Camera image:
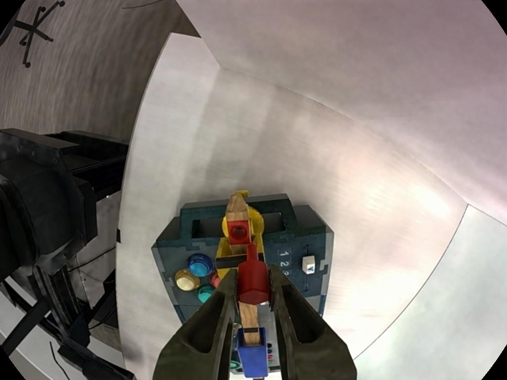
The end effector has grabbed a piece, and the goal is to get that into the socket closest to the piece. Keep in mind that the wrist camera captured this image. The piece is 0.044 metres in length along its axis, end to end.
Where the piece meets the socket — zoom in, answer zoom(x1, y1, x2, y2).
zoom(190, 210, 290, 310)
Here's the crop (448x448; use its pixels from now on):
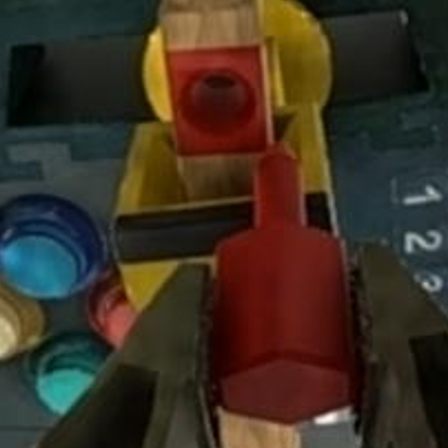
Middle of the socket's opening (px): (217, 103)
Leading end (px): (277, 147)
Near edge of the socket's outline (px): (218, 71)
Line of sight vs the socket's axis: 27 deg
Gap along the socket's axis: 10.7 mm
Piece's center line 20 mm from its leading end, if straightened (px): (280, 219)
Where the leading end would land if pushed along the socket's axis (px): (276, 115)
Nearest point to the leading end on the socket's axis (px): (215, 134)
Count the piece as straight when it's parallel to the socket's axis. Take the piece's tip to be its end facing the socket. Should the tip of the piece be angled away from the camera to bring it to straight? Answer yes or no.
yes
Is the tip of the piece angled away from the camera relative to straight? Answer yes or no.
no
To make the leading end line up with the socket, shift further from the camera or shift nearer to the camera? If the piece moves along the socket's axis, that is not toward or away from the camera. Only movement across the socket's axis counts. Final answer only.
Nearer
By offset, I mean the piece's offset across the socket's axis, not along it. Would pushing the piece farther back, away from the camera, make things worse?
Yes
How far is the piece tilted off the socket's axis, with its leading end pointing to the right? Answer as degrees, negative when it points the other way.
-1
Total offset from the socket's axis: 9.9 mm
